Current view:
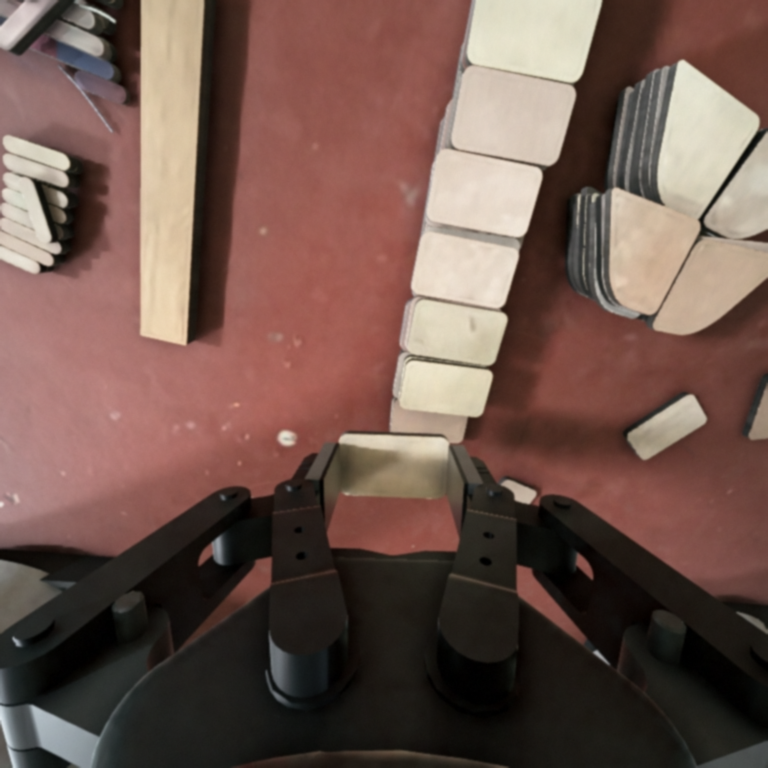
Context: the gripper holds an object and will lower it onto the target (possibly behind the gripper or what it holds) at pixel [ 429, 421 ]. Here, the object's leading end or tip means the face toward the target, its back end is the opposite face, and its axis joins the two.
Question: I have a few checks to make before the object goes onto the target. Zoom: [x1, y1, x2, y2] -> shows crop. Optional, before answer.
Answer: [190, 300, 470, 580]
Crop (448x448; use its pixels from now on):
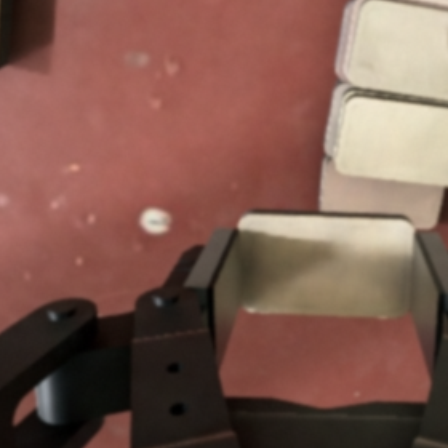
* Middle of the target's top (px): (383,194)
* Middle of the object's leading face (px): (325,259)
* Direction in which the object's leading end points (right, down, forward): [0.03, -0.19, 0.98]
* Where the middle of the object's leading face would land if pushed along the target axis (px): (315,164)
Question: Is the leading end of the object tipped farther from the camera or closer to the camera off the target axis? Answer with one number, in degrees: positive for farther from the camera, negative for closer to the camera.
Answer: 11
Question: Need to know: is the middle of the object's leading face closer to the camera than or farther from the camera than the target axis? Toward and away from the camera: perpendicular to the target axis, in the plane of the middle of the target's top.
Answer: Closer
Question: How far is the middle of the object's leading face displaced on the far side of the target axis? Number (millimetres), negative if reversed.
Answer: -19.3
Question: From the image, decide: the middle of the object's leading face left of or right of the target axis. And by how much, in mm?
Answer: 23.0 mm left
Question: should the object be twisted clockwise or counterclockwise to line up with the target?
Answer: clockwise
